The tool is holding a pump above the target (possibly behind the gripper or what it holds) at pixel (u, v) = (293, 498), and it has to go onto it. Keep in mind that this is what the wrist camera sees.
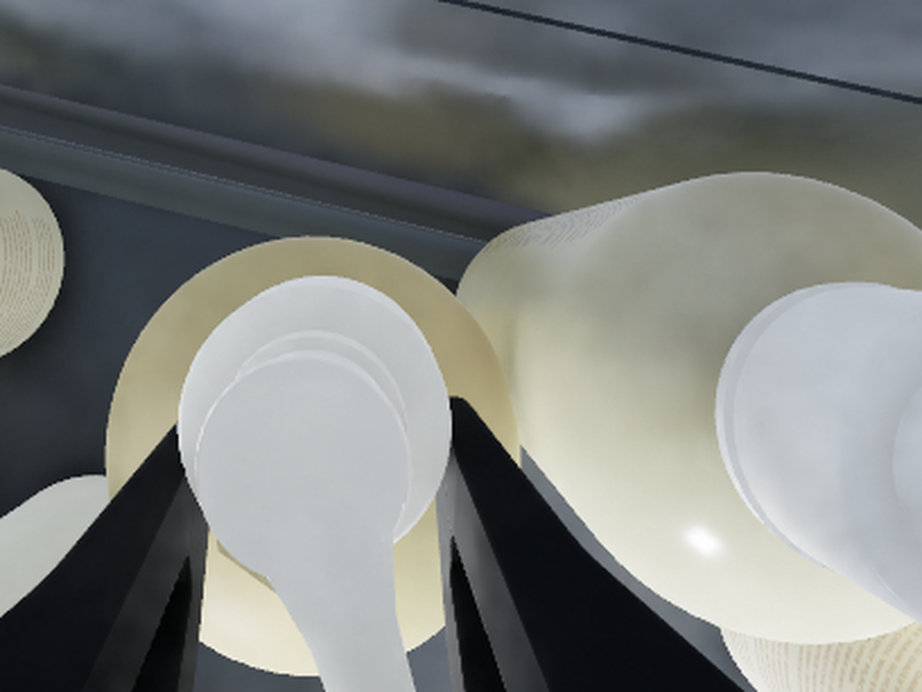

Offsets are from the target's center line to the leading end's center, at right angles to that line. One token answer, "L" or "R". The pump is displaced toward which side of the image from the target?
R
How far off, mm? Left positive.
-4.5 mm
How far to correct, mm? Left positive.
4.5 mm
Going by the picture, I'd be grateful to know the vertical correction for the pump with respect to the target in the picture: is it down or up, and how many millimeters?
Down, 14.8 mm
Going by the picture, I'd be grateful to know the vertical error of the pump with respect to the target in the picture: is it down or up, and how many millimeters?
Up, 14.8 mm
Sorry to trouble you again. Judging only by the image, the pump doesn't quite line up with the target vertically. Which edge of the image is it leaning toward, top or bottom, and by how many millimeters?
Top, 14.8 mm
